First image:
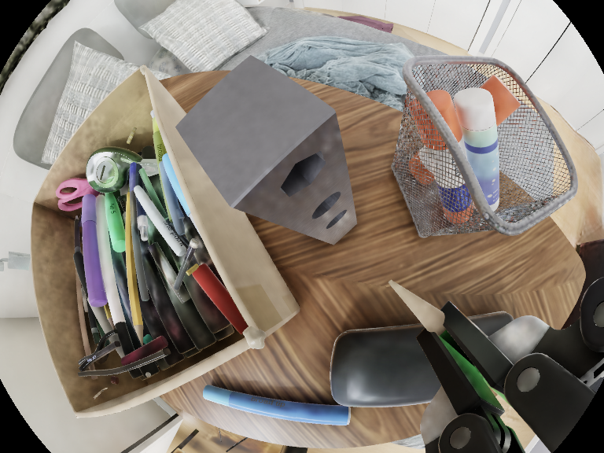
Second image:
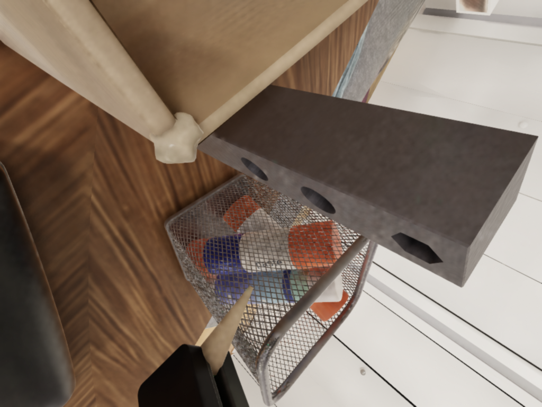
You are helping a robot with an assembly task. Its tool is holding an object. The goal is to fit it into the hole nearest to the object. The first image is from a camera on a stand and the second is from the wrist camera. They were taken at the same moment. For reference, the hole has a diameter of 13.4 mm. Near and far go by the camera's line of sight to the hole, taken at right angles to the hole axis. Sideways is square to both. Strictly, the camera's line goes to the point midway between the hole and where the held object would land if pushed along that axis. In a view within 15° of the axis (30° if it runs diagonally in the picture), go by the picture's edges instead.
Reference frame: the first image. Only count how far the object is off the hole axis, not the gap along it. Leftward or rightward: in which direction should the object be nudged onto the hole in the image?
Rightward
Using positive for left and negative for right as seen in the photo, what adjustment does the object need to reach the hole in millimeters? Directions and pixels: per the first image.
-1.3 mm
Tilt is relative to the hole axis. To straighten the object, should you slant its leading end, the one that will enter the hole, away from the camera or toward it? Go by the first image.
toward
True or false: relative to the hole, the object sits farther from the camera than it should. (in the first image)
False
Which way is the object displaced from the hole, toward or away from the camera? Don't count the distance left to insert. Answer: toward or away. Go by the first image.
toward
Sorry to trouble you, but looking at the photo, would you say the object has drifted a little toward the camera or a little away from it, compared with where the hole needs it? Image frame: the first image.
toward
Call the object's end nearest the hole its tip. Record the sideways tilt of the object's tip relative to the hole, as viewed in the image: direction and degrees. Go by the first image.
Left, 8°
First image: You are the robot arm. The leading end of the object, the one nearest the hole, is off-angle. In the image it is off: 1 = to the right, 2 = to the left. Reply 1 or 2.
2
